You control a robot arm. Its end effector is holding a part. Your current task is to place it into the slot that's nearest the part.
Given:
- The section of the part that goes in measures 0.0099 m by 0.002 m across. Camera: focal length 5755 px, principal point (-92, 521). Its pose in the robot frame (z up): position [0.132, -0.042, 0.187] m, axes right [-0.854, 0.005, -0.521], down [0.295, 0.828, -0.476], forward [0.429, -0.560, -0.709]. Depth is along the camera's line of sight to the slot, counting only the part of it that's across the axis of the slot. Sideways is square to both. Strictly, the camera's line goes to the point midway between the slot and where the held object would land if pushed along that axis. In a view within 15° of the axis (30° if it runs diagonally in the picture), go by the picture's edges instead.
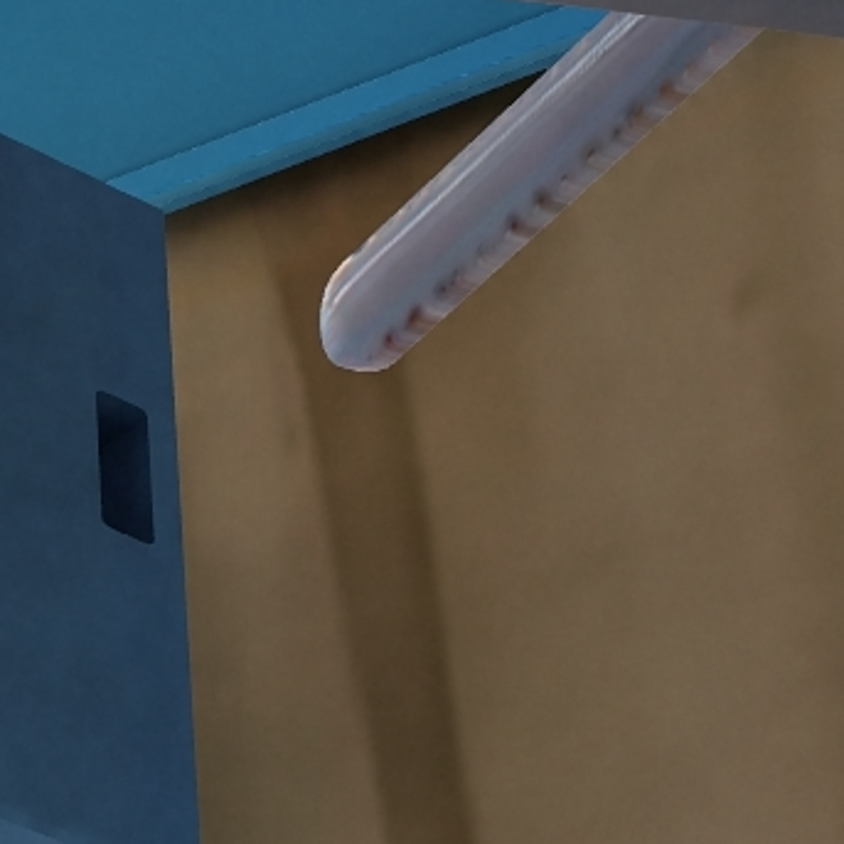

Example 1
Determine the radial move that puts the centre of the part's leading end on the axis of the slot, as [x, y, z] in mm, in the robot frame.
[0.5, -0.6, 1.4]
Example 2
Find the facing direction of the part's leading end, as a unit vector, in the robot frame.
[0.90, 0.06, -0.43]
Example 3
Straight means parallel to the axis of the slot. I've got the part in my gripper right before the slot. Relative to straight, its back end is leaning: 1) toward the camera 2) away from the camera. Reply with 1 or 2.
1
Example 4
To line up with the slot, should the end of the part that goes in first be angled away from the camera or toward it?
toward
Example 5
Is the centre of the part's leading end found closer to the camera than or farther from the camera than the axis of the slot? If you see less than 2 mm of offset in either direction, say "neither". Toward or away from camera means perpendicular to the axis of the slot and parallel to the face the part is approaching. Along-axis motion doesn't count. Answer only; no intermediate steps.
neither
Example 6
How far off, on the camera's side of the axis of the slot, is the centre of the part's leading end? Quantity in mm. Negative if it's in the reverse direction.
-0.6
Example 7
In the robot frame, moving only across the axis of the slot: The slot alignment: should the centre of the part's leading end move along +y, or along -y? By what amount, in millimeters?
0.6 mm -y
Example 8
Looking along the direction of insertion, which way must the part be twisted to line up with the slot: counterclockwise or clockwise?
clockwise
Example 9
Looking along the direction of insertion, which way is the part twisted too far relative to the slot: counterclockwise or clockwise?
counterclockwise
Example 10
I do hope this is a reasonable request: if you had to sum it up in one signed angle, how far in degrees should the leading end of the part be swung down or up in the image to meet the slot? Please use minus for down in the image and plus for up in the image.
+6°
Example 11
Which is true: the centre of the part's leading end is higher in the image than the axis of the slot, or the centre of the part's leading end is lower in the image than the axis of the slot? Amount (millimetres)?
1.4 mm lower
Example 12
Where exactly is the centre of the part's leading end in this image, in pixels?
(329, 343)
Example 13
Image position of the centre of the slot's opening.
(124, 466)
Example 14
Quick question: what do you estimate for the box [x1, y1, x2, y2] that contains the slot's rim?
[95, 387, 154, 547]
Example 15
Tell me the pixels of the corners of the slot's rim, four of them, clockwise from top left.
(95, 387), (147, 410), (154, 547), (102, 524)
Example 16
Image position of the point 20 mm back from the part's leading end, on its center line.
(486, 199)
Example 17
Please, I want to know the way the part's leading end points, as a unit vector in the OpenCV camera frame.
[-0.54, 0.52, 0.66]
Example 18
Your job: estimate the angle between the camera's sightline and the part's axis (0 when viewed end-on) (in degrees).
53
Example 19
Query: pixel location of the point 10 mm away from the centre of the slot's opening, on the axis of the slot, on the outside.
(206, 408)
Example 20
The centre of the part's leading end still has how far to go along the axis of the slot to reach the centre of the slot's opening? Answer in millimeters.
22.9 mm
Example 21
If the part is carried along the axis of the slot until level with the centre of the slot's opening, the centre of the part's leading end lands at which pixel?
(139, 479)
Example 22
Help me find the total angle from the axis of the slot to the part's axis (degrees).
6
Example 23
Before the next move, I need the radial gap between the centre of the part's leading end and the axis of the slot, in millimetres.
1.6
